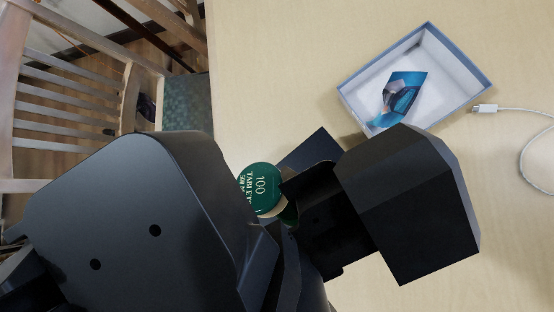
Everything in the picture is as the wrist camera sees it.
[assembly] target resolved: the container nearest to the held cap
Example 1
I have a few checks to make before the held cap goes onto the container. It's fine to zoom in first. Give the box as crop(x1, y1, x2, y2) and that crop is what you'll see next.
crop(220, 130, 320, 230)
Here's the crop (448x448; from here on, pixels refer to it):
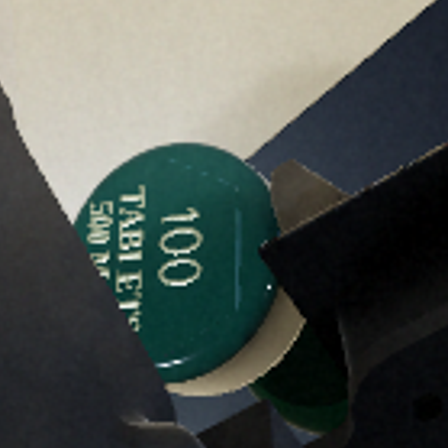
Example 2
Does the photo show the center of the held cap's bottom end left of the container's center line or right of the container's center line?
left
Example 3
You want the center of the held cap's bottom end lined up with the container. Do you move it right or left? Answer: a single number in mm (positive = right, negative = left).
+10.7
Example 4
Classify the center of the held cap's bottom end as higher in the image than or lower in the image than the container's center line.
higher
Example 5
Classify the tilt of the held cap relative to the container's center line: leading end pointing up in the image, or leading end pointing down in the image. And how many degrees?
down, 14 degrees
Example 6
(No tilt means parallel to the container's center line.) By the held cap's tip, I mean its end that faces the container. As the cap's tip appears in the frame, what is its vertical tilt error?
Tip tilted down
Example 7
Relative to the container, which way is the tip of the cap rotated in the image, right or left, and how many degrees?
Right, 7 degrees
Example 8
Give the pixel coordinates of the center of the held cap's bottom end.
(209, 280)
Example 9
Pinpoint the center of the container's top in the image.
(309, 326)
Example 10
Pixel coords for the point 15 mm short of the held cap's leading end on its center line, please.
(171, 260)
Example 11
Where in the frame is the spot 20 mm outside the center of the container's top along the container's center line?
(284, 334)
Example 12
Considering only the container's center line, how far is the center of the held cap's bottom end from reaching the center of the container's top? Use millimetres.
Hard to tell from nearly end-on: about 13 to 37 mm. A look from the side would settle it.
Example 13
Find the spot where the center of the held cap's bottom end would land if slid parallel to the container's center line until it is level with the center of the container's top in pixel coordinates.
(257, 276)
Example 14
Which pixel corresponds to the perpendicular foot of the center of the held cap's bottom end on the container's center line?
(268, 338)
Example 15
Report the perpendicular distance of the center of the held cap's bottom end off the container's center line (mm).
14.5 mm
